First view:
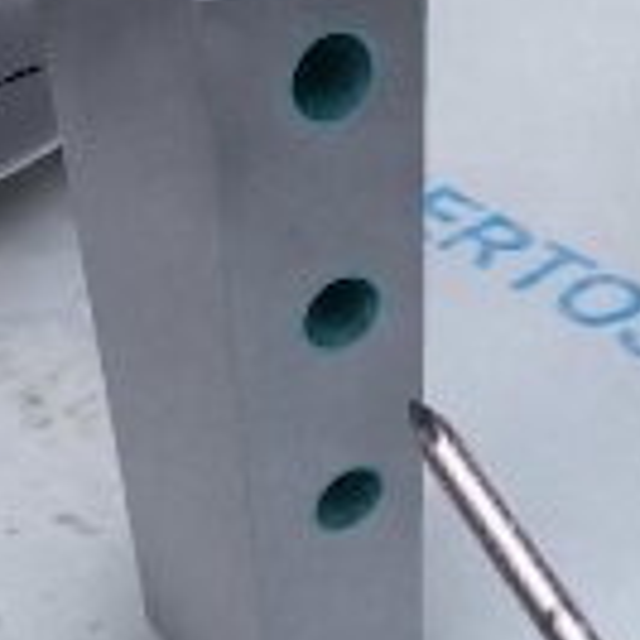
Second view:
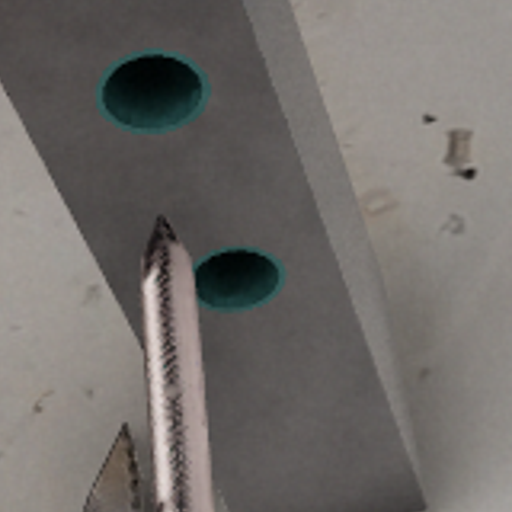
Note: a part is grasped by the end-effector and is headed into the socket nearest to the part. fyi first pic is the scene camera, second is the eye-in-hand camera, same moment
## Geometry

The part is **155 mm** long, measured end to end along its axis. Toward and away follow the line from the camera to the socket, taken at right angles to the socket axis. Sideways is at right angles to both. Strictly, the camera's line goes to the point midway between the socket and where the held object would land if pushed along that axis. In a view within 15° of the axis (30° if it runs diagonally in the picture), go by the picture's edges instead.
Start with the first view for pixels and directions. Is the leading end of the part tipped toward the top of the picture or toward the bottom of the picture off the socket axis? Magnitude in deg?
10° up

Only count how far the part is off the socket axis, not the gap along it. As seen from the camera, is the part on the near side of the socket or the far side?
far

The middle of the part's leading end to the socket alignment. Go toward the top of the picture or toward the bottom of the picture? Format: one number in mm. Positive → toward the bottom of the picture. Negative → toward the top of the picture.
-1.6

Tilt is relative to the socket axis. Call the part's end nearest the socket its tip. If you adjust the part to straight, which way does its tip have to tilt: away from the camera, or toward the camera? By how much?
Away from the camera, 8 degrees

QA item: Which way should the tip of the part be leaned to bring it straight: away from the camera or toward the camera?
The tip should be leaned 8° away from the camera.
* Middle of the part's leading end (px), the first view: [412, 402]
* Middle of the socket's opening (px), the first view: [341, 313]
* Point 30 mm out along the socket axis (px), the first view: [520, 479]
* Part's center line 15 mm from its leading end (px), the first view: [492, 518]
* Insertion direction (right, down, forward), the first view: [-0.60, -0.56, 0.58]
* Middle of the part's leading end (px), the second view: [162, 218]
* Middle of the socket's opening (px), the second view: [152, 93]
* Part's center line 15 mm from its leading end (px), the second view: [172, 376]
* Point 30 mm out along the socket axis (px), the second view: [172, 348]
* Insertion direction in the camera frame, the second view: [-0.05, -0.78, 0.63]
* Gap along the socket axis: 13.6 mm
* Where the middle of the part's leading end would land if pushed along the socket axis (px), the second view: [154, 112]
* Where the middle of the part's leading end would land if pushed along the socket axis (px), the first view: [337, 332]

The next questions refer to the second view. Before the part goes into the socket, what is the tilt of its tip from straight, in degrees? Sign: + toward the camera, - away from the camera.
+13°

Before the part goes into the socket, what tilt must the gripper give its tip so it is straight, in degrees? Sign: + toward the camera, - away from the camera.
-13°
